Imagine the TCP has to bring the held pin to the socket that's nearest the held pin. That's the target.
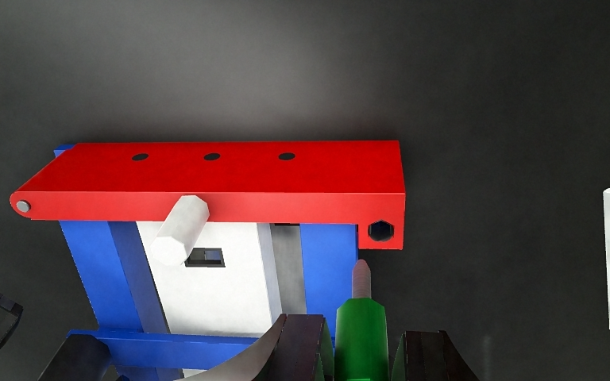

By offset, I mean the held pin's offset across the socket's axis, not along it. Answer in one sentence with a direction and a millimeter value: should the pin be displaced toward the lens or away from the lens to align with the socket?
It should be displaced 3.5 mm toward the lens.
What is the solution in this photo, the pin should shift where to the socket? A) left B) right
B
